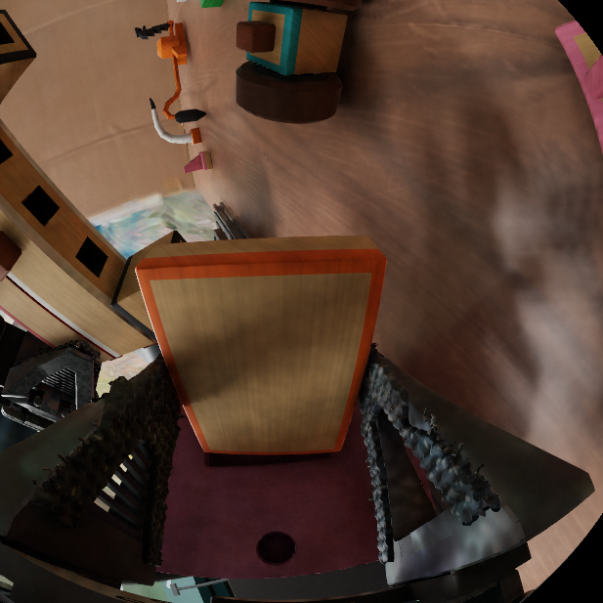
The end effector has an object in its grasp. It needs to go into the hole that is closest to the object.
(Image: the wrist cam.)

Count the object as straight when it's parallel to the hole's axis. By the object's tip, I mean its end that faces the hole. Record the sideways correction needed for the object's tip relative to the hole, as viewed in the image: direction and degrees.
Right, 2°
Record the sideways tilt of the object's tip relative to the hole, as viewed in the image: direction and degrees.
Left, 2°
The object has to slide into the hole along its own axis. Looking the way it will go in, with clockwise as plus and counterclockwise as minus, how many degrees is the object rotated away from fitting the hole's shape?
+5°
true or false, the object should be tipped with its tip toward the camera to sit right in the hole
false
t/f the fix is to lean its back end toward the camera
true
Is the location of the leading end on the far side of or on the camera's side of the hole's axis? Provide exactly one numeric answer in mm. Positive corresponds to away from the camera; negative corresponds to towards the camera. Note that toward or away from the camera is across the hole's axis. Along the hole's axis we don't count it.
-0.4
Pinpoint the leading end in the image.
[272, 441]
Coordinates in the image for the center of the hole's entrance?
[268, 448]
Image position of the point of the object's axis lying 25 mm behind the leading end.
[269, 412]
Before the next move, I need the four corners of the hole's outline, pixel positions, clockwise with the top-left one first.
[205, 435], [328, 425], [334, 456], [204, 466]
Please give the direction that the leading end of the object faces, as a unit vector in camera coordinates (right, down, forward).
[0.06, 0.87, 0.49]
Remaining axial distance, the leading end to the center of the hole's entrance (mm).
12.3 mm
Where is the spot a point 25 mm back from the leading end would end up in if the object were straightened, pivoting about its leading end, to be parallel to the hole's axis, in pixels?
[269, 422]
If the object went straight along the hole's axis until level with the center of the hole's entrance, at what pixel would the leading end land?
[273, 448]
